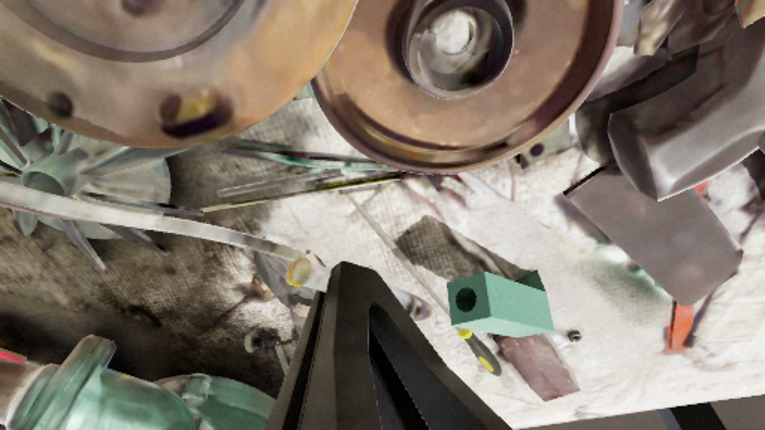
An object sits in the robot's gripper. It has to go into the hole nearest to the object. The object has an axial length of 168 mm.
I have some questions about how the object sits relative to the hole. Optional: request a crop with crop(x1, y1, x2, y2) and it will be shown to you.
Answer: crop(380, 240, 570, 430)
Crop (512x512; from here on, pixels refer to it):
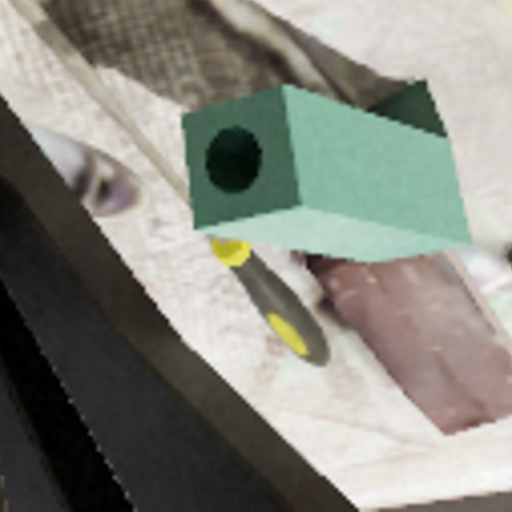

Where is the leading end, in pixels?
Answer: [139, 198]

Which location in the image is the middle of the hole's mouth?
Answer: [233, 160]

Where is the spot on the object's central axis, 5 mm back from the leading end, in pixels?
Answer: [111, 189]

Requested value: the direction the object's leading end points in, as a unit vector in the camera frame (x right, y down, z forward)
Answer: [0.76, 0.34, 0.56]

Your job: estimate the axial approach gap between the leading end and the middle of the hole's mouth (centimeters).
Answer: 3.49

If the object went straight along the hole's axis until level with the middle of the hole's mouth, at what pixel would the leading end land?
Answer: [289, 228]

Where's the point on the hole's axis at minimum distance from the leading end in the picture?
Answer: [83, 122]

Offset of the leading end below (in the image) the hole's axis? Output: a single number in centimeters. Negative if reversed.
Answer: 0.80

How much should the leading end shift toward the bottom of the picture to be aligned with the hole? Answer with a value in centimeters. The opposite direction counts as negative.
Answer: -0.80

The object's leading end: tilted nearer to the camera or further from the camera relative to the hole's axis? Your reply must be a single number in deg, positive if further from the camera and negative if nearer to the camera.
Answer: -6

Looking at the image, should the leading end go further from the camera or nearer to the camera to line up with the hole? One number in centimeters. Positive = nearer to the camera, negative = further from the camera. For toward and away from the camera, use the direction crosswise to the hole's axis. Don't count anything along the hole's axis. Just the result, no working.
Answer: -1.21

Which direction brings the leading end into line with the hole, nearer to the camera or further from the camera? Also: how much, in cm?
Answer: 1.21 cm further
